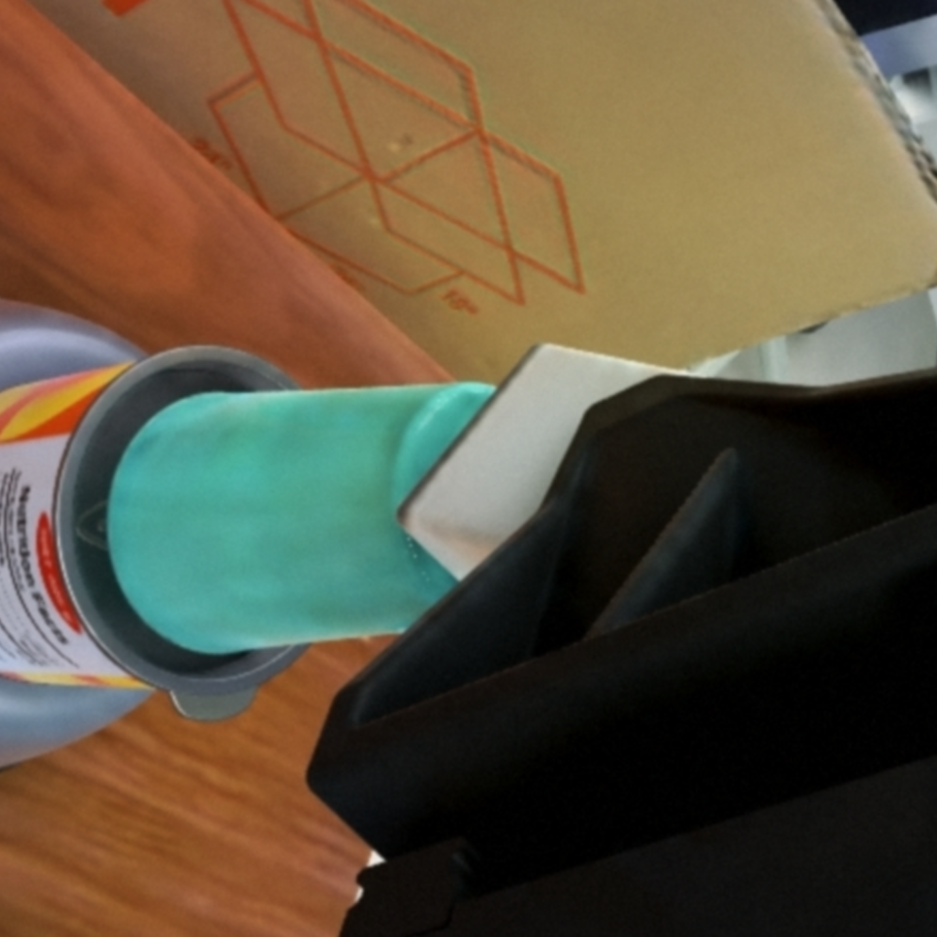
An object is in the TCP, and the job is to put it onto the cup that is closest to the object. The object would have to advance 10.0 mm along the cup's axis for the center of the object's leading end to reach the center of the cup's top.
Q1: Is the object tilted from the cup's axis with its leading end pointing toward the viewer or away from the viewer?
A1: away

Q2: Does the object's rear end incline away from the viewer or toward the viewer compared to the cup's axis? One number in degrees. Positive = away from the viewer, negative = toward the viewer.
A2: -19.2

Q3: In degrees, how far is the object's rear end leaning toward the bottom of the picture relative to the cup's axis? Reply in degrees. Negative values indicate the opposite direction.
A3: +9.9

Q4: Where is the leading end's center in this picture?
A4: (537, 499)

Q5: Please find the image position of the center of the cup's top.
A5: (489, 501)

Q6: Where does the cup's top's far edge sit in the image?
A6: (564, 496)

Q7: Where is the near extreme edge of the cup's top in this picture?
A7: (400, 508)

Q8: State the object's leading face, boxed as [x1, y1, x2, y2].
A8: [387, 336, 667, 657]

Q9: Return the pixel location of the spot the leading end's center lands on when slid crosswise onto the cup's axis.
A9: (537, 498)

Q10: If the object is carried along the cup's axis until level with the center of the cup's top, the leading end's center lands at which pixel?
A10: (489, 502)

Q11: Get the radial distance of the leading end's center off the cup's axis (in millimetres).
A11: 0.1
